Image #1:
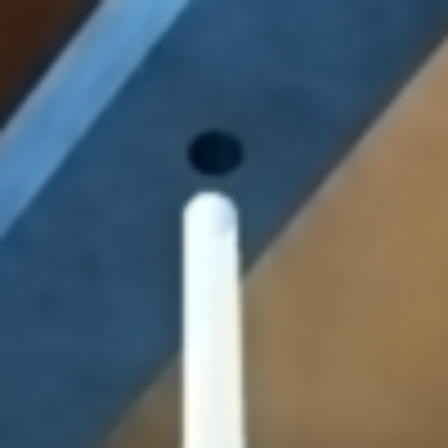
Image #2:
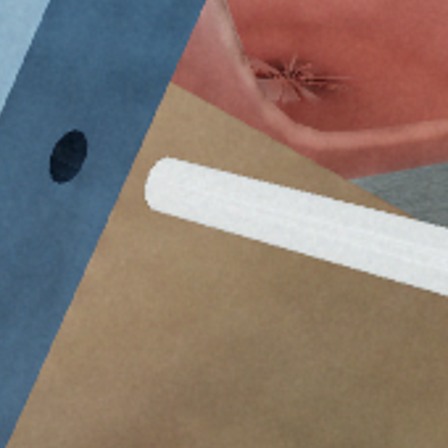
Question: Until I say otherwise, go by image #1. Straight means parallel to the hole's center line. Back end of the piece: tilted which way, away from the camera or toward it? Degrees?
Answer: Toward the camera, 8°
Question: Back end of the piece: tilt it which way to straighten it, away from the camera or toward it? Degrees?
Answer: Away from the camera, 8°
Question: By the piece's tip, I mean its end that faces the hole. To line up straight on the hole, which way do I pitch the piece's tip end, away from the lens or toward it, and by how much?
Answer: Toward the lens, 8°
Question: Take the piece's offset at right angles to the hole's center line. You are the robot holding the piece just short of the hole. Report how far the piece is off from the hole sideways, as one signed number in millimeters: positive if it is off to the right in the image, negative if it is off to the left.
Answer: -0.7 mm
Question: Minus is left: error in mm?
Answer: -0.7 mm
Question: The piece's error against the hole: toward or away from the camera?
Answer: Toward
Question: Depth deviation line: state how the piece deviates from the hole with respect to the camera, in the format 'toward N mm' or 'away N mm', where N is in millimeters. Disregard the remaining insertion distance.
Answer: toward 2.3 mm
